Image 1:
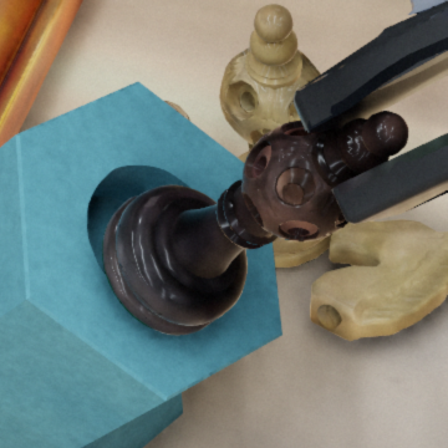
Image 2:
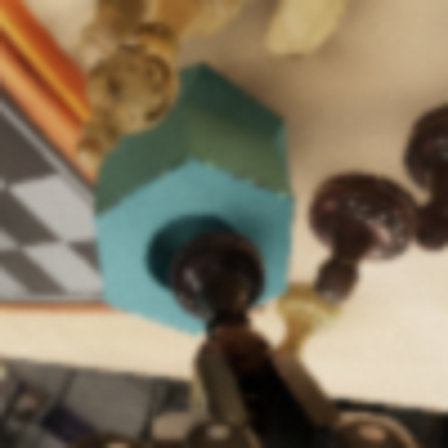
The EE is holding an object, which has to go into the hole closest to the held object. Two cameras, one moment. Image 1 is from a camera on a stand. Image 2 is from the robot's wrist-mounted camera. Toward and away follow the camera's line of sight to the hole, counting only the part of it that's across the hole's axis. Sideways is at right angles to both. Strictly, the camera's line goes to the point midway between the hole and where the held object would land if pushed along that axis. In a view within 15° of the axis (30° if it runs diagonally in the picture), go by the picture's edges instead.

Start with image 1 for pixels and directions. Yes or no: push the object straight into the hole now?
No. Move the object 5.7 mm toward the top of the picture and 4.2 mm away from the viewer. Then guide it straight in.
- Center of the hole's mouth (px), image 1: (153, 235)
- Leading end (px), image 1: (162, 265)
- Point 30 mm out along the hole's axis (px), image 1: (242, 175)
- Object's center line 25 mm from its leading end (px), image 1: (240, 217)
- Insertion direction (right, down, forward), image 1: [-0.49, 0.33, 0.80]
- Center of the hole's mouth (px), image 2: (194, 256)
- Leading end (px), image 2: (215, 269)
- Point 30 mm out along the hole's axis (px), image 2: (203, 321)
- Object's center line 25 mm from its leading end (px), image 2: (226, 322)
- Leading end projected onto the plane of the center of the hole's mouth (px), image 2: (214, 265)
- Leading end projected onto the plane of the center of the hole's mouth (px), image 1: (155, 270)
